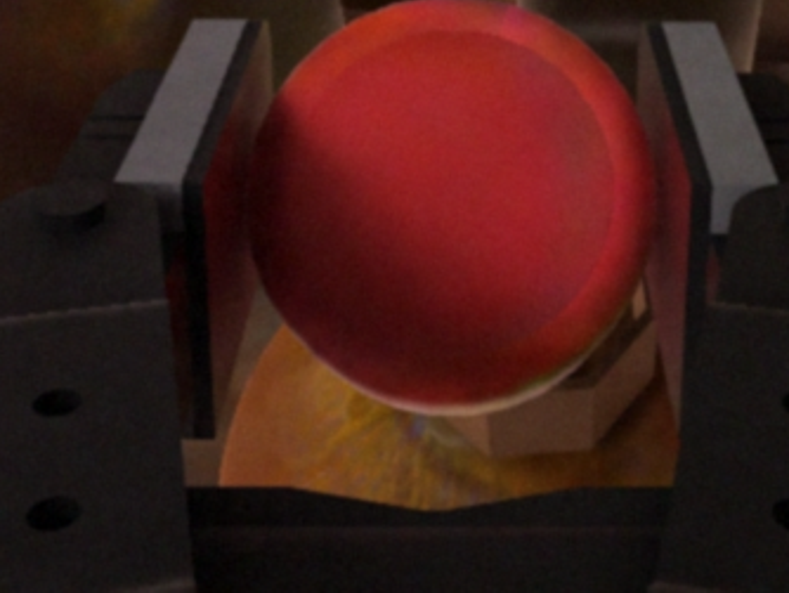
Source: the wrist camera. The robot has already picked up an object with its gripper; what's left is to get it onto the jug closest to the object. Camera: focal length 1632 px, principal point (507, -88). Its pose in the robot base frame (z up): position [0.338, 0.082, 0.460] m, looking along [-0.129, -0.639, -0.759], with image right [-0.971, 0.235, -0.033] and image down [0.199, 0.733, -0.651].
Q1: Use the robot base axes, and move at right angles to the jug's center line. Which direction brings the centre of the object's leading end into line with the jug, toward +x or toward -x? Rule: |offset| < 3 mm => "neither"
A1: -x

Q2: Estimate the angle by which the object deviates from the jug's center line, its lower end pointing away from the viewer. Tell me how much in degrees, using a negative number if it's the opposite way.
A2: +22

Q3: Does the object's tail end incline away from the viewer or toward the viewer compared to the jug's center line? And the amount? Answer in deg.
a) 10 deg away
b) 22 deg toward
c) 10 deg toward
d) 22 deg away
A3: b

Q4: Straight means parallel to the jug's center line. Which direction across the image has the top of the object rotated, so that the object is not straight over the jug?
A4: Right

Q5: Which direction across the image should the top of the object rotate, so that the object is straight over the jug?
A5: Left

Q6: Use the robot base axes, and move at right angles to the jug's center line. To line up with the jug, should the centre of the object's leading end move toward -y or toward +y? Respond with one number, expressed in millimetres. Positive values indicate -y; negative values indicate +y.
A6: +6

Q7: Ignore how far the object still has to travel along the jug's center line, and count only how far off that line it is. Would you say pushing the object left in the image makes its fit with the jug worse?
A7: Yes

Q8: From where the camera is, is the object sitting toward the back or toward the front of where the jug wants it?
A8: front

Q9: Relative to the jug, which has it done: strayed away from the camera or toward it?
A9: toward

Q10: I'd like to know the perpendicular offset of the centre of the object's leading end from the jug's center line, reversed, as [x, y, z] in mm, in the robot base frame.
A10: [-8.6, -6.4, 0.0]

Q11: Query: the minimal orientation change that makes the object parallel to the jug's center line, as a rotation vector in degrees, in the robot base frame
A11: [22, -1, 0]

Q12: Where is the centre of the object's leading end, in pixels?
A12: (453, 226)

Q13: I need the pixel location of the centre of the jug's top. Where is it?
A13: (529, 274)

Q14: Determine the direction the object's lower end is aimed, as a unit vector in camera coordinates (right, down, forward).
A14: [-0.03, 0.33, 0.94]

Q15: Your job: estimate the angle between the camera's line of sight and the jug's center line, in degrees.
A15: 28

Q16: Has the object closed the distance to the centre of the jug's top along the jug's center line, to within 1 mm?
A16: No

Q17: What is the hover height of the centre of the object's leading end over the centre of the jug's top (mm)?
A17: 26

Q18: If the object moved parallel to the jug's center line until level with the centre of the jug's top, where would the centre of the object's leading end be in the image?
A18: (467, 343)

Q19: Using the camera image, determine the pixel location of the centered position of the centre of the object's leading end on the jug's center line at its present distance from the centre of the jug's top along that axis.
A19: (523, 152)

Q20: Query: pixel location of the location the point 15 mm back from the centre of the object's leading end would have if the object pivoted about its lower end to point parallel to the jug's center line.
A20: (444, 142)

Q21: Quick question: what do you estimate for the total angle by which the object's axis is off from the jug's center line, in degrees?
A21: 22
